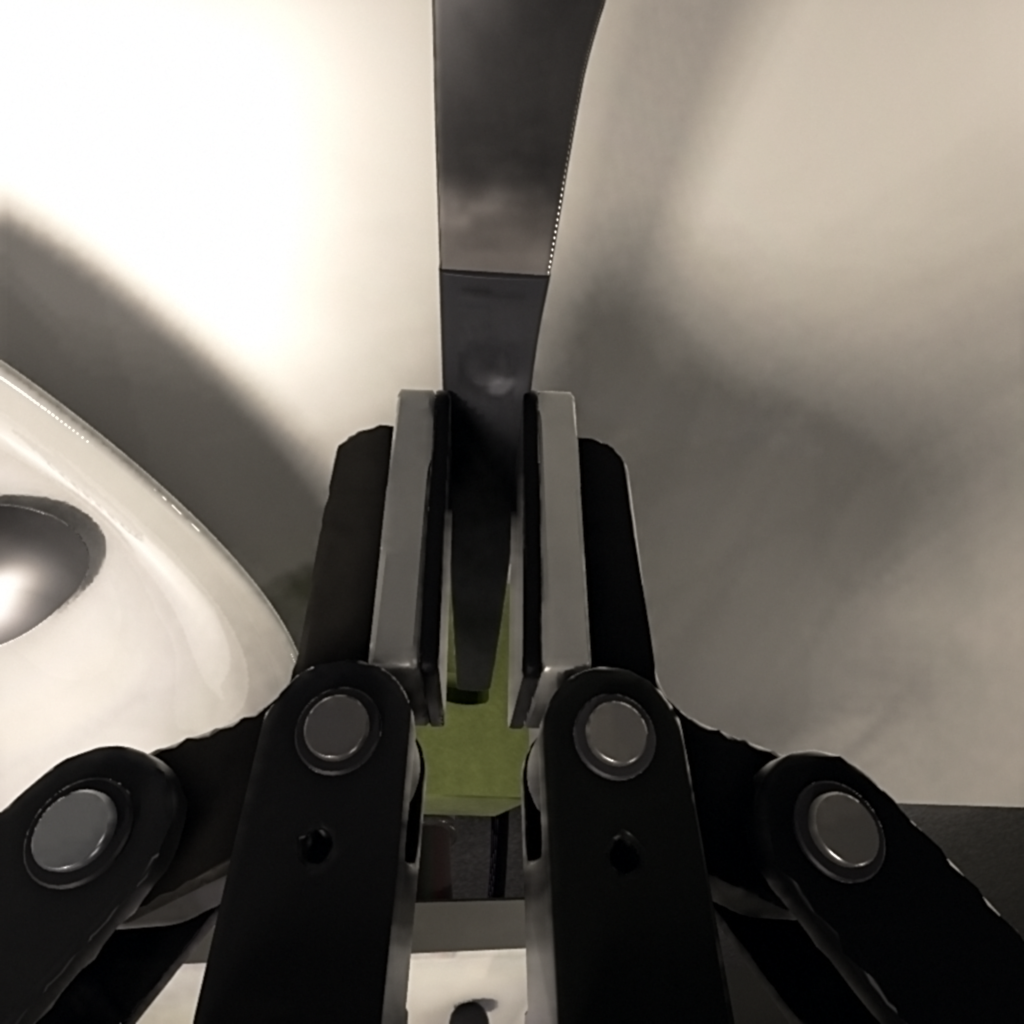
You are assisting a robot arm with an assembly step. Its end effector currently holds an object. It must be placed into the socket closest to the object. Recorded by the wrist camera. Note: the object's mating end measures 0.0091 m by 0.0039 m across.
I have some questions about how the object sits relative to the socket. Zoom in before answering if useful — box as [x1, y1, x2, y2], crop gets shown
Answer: [420, 610, 550, 740]
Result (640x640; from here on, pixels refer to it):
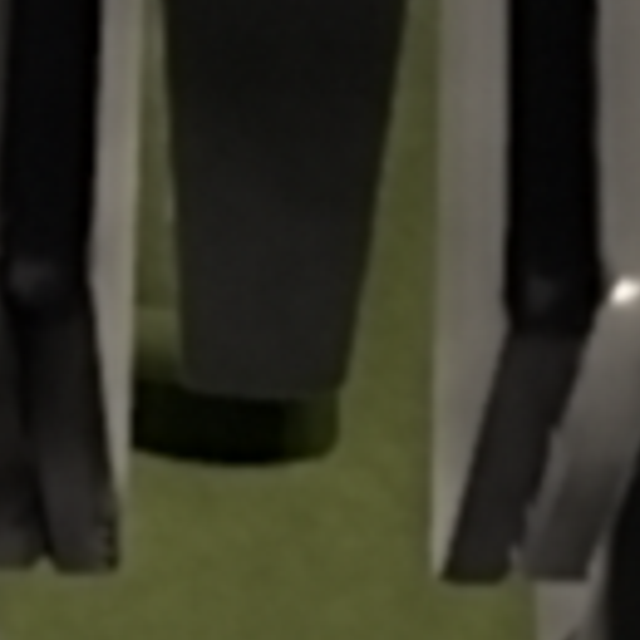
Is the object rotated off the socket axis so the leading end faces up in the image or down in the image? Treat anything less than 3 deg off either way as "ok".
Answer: down
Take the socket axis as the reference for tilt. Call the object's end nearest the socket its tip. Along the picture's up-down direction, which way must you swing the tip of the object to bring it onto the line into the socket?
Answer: Upward
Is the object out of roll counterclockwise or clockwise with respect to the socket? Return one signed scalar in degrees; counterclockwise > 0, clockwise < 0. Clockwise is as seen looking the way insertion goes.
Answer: -1
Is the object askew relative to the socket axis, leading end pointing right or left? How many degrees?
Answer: right, 13 deg
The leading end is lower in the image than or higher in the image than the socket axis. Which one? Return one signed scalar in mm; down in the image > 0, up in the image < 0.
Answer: 0.1
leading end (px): (264, 372)
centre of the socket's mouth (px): (217, 389)
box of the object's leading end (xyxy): [181, 336, 346, 407]
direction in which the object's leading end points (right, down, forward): [-0.07, 0.63, 0.78]
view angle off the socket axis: 21 deg
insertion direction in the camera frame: [-0.29, 0.53, 0.80]
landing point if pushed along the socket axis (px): (246, 395)
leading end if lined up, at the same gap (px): (235, 367)
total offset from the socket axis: 1.5 mm
